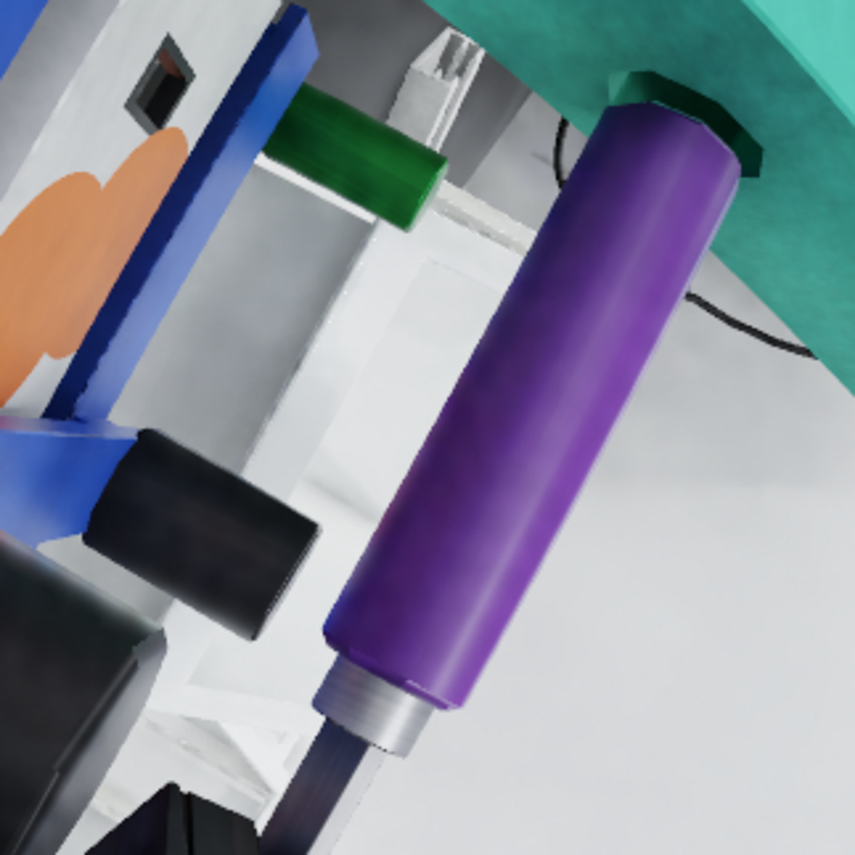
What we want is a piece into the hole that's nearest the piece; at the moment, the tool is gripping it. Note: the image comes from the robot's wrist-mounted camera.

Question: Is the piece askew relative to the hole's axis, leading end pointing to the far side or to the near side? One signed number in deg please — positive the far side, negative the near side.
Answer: 3
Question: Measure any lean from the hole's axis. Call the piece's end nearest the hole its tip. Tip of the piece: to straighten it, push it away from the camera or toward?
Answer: Toward
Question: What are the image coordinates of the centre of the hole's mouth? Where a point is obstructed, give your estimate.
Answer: [684, 125]
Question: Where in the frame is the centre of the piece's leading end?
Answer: [677, 139]
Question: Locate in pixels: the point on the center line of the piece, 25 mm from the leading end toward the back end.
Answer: [591, 304]
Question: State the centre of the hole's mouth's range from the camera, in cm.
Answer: 16.0 cm
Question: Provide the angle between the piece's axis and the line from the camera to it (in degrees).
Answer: 64
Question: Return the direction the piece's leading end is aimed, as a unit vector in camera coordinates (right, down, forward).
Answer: [0.48, -0.87, -0.10]
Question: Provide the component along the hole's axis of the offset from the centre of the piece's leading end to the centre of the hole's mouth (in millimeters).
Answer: 2.4
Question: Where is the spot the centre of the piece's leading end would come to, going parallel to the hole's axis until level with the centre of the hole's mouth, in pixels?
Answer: [686, 124]
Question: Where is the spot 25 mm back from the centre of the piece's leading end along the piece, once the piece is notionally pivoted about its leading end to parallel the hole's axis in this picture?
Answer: [583, 303]
